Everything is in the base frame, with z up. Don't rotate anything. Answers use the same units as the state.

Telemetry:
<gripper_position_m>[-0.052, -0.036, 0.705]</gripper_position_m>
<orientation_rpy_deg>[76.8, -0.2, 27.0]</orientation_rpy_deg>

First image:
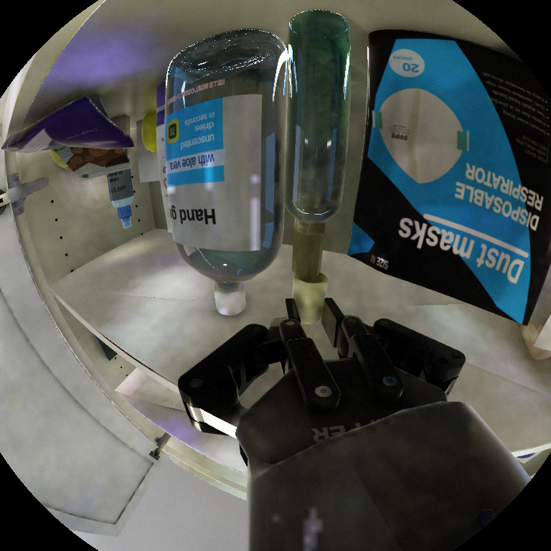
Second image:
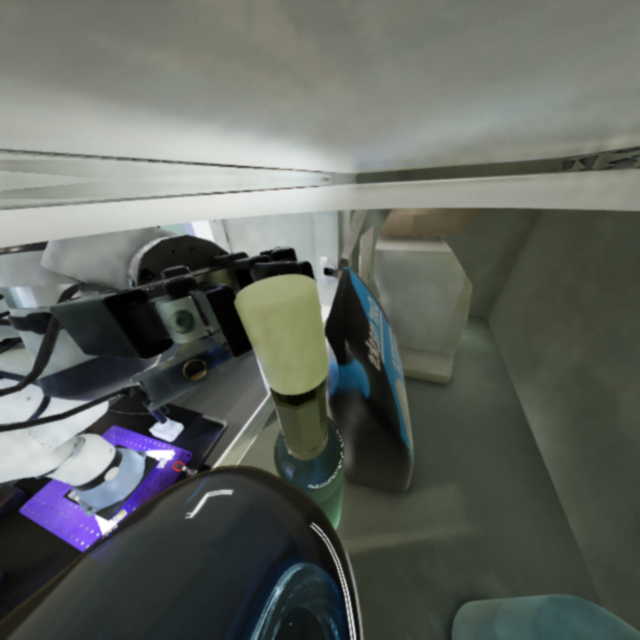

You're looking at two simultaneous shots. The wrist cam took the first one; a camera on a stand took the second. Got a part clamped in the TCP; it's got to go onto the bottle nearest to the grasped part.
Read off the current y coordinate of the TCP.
-0.036 m

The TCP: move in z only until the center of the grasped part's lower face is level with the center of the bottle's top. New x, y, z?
[-0.052, -0.036, 0.702]
